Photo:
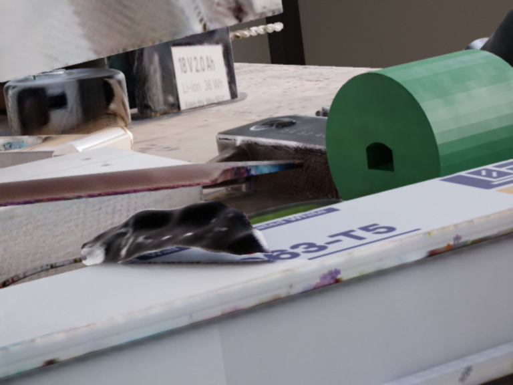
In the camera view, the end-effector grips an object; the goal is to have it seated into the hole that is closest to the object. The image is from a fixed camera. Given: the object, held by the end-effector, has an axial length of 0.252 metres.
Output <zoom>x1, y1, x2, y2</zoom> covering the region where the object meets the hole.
<zoom>210, 40, 410, 240</zoom>
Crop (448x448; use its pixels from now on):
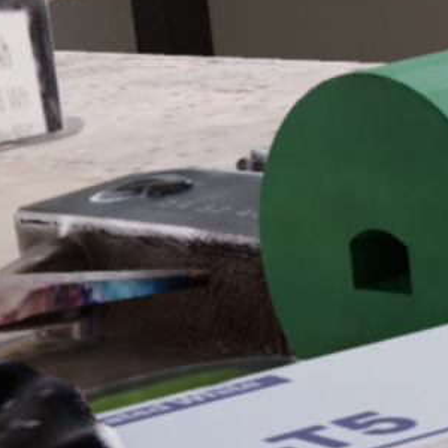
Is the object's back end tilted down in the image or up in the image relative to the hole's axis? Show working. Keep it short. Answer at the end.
Leading end at x=205, y=276
30 mm back along its center line: x=49, y=290
If it were straight, that would be at x=51, y=317
The difference has a component of 26.9 px up in the image
At about 6.73 px/mm, that's 26.9 / 6.73 = 4.0 mm
Its back end leans asin(4.0 / 30) = 8° that way, so its leading end points down in the image
So: Up
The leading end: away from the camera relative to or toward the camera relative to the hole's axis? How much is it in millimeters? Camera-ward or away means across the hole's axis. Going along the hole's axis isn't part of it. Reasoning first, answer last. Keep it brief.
Leading end at x=205, y=276, hole at x=379, y=260
Gap along the axis ≈ 28.9 mm
Pushed straight in, it lands at x=345, y=239
Its miss has a component of 28.2 px away from the camera
Scale that way ≈ 4.09 px/mm
Offset = 28.2 / 4.09 = 6.9 mm
So: Away, 6.9 mm
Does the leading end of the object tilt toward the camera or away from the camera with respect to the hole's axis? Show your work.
If it were straight, the object would be seen about 52° from end-on
It's seen about 51° from end-on
Its back end leans 52 - 51 = 1° toward the camera, so its leading end points away from the camera
So: Away
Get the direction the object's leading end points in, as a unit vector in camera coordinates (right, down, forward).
[0.79, -0.08, 0.61]
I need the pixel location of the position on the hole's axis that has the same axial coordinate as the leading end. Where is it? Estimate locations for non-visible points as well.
x=239, y=298
